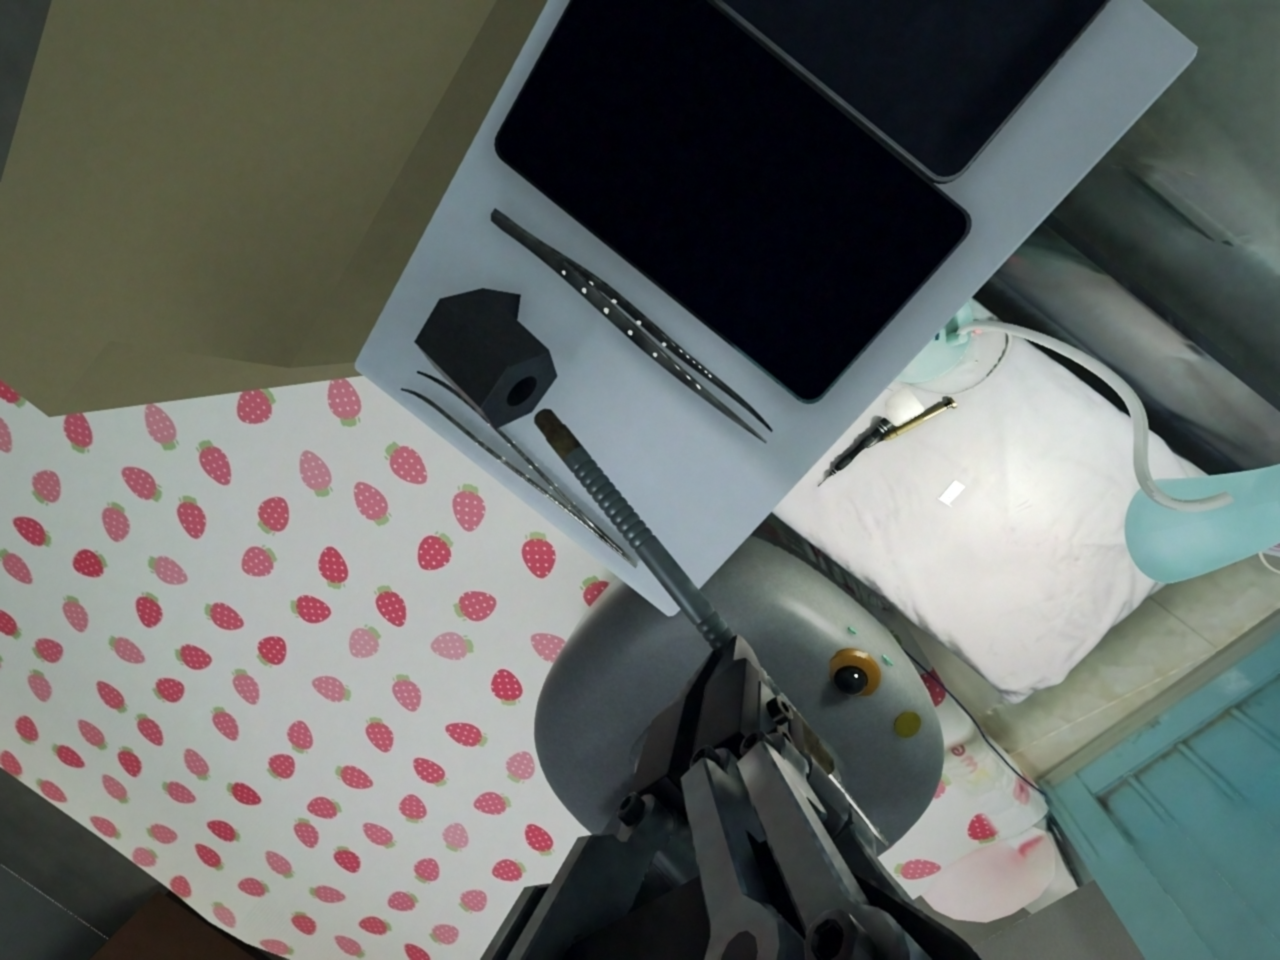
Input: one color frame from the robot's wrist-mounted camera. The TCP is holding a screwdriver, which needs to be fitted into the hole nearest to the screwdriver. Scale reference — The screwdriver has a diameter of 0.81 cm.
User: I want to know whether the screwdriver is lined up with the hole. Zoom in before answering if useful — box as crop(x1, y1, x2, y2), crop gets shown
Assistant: crop(460, 320, 630, 490)
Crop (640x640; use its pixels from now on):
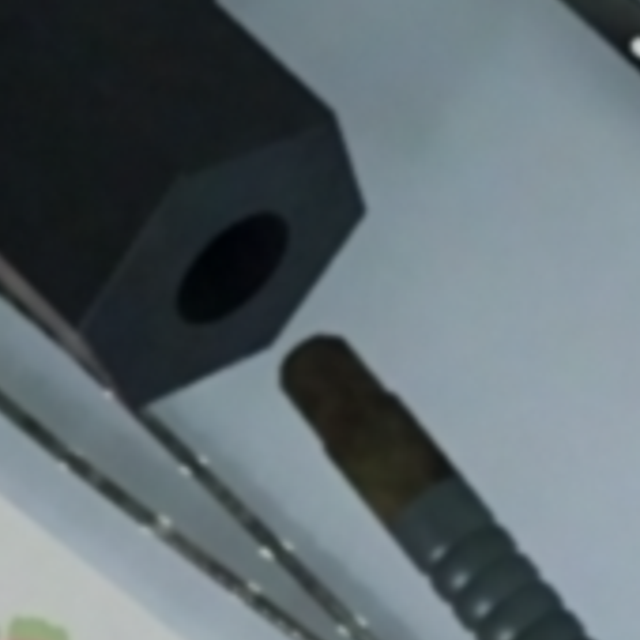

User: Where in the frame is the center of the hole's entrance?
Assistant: (233, 269)

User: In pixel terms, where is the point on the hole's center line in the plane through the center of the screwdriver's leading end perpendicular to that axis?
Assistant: (333, 366)

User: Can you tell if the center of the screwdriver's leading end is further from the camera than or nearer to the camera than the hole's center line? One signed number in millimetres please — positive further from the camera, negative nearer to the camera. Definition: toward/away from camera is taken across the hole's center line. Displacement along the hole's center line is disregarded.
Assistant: -6

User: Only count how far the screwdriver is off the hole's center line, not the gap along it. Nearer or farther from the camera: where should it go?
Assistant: farther

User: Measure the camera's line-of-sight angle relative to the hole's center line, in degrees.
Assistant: 62.0°

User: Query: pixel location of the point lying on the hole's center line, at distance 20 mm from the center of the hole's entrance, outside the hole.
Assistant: (377, 409)

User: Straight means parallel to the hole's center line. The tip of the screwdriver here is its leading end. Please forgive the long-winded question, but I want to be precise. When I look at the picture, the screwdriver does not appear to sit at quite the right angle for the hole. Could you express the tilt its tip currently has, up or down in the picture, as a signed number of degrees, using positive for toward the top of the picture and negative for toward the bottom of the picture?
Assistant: +6.6°

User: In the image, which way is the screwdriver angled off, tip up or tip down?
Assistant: Tip up

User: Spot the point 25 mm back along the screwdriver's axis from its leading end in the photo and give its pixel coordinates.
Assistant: (476, 567)

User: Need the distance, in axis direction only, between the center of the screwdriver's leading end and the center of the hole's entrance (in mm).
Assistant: 14 mm

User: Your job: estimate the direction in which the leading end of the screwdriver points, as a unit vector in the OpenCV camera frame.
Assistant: [-0.63, -0.76, 0.16]

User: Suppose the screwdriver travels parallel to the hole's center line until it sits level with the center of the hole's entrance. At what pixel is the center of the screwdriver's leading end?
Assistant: (201, 253)

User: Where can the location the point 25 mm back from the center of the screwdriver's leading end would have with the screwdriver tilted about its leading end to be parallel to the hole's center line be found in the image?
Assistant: (498, 542)

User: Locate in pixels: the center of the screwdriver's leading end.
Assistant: (304, 353)

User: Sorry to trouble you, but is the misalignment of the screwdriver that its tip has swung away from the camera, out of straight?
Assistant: No

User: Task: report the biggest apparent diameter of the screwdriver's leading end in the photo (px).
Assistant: 81 px

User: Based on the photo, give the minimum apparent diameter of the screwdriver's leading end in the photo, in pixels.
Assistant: 30 px
